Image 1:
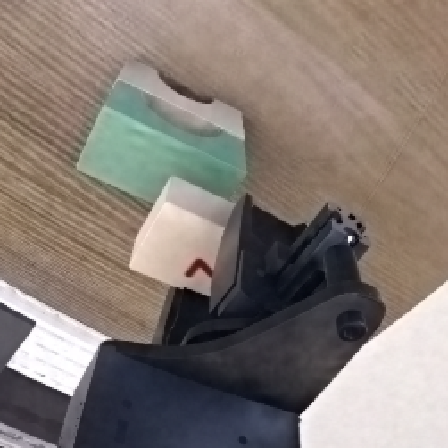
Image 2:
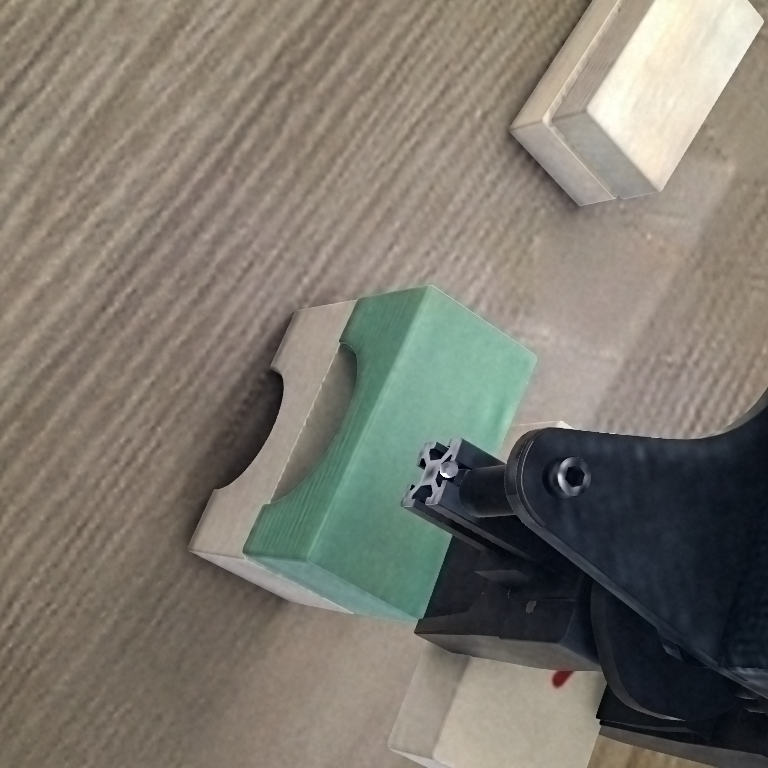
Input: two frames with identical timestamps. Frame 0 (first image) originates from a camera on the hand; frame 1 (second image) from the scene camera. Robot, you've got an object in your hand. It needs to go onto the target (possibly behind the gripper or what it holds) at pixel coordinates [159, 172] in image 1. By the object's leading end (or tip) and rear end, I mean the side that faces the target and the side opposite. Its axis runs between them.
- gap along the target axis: 36 mm
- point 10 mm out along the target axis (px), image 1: (157, 185)
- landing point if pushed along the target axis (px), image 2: (404, 595)
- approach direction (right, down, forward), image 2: [-0.52, 0.03, 0.85]
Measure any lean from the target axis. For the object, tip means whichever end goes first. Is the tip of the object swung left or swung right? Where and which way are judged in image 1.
It's swung right.
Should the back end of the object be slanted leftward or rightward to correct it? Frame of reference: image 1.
It should be slanted rightward.
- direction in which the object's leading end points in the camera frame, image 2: [-0.50, 0.08, 0.86]
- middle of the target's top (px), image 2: (430, 453)
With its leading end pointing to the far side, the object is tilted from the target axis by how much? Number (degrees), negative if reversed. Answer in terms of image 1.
-1
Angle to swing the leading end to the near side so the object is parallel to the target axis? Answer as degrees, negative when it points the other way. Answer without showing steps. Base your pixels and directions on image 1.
-1
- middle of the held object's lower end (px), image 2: (512, 614)
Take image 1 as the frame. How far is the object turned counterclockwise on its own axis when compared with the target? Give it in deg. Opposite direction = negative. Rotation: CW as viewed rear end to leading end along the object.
0
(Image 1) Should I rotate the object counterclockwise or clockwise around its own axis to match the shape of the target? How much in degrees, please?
0 degrees
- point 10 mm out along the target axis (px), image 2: (458, 454)
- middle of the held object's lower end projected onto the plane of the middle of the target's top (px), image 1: (230, 186)
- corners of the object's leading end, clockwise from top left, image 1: (172, 172), (334, 247), (287, 300), (135, 238)
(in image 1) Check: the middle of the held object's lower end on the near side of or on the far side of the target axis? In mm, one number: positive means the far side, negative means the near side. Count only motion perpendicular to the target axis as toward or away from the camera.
5
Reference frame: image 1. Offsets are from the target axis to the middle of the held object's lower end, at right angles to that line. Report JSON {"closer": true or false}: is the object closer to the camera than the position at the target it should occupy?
{"closer": false}
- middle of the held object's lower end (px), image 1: (235, 243)
